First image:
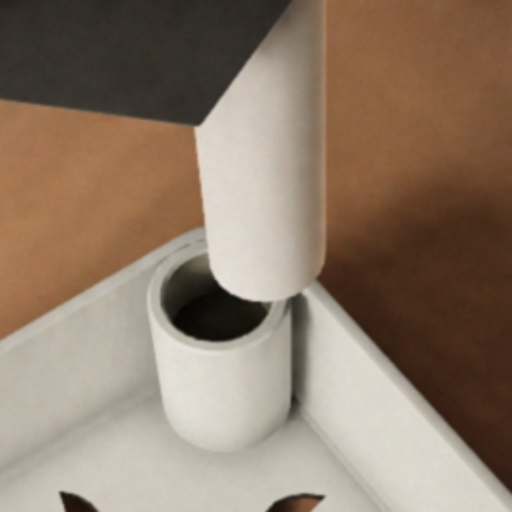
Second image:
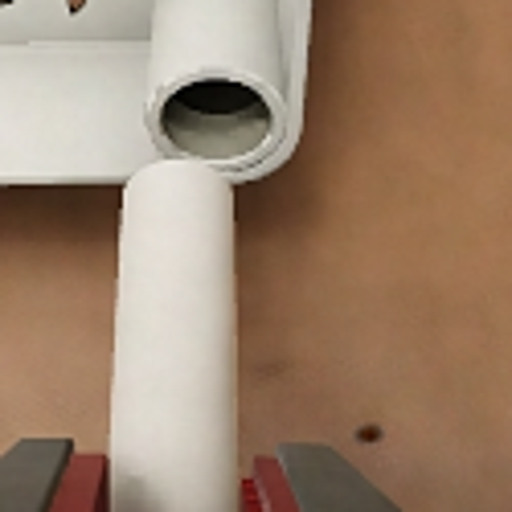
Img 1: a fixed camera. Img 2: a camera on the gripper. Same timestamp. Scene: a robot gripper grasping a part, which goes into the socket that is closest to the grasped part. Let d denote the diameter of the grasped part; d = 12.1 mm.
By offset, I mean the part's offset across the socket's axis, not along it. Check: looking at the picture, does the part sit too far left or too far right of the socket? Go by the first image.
Too far right
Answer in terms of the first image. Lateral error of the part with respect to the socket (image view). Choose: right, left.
Right
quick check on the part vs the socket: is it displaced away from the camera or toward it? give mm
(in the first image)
toward the camera, 1.4 mm
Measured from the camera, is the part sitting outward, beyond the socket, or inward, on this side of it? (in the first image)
Inward
